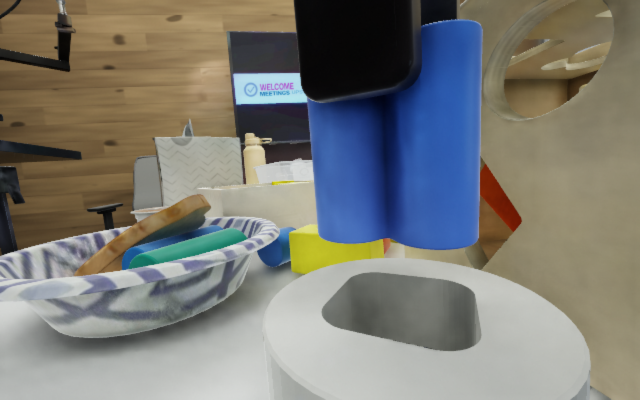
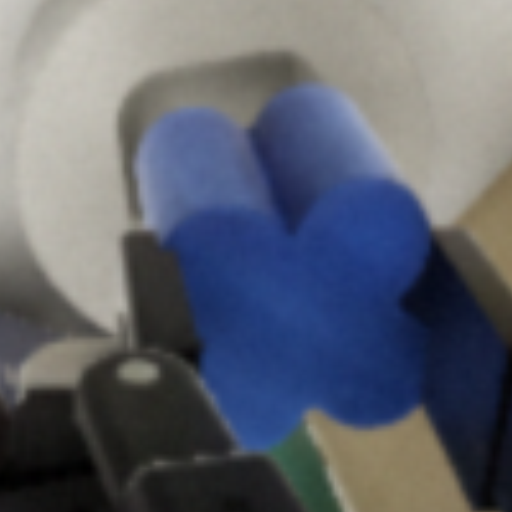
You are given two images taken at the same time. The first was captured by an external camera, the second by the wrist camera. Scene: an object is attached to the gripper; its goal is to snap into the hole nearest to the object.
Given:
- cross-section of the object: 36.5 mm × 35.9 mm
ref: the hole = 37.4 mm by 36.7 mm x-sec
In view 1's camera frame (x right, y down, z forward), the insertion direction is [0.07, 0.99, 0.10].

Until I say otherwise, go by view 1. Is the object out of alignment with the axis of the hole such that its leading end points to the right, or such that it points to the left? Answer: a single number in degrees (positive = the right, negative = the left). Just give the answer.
-0.4
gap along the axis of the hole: 21 mm
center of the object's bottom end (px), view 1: (396, 223)
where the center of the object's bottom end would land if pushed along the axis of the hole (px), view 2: (232, 162)
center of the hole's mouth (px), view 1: (399, 300)
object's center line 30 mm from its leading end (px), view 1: (392, 107)
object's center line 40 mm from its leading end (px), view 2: (303, 323)
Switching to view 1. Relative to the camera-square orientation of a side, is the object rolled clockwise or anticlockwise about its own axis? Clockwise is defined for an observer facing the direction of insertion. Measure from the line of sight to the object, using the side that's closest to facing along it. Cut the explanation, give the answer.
clockwise
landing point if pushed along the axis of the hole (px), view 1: (399, 299)
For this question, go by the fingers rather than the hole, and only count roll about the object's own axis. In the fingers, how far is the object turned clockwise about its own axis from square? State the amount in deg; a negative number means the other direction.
-11.5
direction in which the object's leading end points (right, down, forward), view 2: [0.04, -0.37, 0.93]
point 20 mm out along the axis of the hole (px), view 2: (254, 204)
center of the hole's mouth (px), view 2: (229, 164)
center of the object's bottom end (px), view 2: (259, 205)
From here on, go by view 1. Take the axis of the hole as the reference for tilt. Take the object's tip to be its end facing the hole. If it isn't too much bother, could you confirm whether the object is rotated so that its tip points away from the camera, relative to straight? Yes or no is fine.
Yes
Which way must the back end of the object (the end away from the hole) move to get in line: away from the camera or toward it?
Away from the camera
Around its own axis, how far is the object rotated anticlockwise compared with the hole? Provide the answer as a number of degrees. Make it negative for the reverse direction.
2.5
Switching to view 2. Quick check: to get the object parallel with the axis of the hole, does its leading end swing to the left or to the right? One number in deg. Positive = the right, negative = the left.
-4.1
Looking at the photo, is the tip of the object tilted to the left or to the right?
To the right.
